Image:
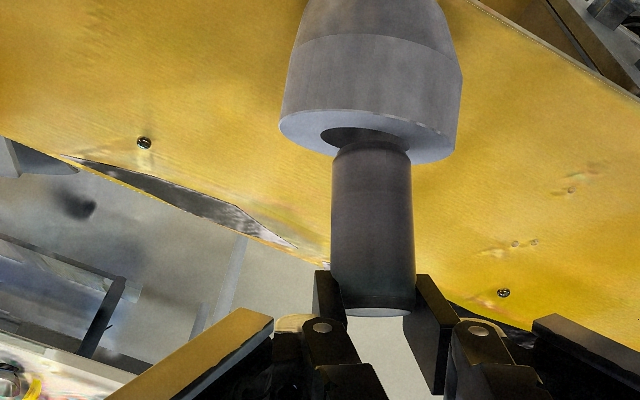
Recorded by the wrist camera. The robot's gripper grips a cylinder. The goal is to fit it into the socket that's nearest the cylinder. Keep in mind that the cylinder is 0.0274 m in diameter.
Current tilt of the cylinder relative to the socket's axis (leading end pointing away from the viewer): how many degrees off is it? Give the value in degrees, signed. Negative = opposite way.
10
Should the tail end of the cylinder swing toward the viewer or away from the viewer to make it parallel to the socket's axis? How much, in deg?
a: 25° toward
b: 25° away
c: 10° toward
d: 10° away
d
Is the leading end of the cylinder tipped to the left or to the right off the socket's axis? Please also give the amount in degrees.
8° left
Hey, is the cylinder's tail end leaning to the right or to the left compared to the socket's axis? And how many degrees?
8° right
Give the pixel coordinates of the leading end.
[370, 155]
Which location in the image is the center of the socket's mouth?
[364, 142]
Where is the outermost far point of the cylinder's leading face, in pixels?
[369, 169]
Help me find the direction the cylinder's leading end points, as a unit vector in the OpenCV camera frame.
[0.02, -0.94, 0.33]
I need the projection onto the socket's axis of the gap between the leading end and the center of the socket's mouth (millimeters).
5.0
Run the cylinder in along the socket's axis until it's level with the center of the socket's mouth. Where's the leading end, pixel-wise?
[372, 141]
